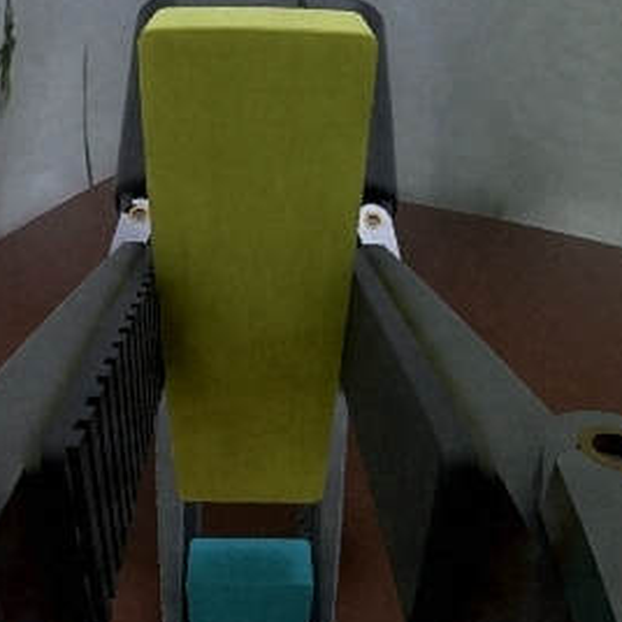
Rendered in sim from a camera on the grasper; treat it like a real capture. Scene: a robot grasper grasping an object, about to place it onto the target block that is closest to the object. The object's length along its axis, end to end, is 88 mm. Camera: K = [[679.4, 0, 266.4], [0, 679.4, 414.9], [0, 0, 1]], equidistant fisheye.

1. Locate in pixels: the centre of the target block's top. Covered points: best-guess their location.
(249, 559)

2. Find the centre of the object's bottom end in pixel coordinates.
(250, 477)

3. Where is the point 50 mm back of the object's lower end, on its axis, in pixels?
(253, 267)

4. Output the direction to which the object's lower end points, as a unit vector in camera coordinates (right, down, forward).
[-0.03, 0.70, 0.71]

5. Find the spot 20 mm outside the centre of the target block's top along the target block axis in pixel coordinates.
(251, 496)

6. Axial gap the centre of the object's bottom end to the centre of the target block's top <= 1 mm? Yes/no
no

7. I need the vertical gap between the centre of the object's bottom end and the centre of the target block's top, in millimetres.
25.7 mm

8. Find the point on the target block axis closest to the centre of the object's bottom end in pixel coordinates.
(251, 475)

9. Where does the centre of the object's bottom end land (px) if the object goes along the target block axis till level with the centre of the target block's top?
(248, 562)

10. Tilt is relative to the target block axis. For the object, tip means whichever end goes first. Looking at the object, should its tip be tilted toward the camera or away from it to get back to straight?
toward

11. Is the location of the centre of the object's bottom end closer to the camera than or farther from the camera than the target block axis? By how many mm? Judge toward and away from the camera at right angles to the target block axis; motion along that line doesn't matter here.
closer, 0.7 mm
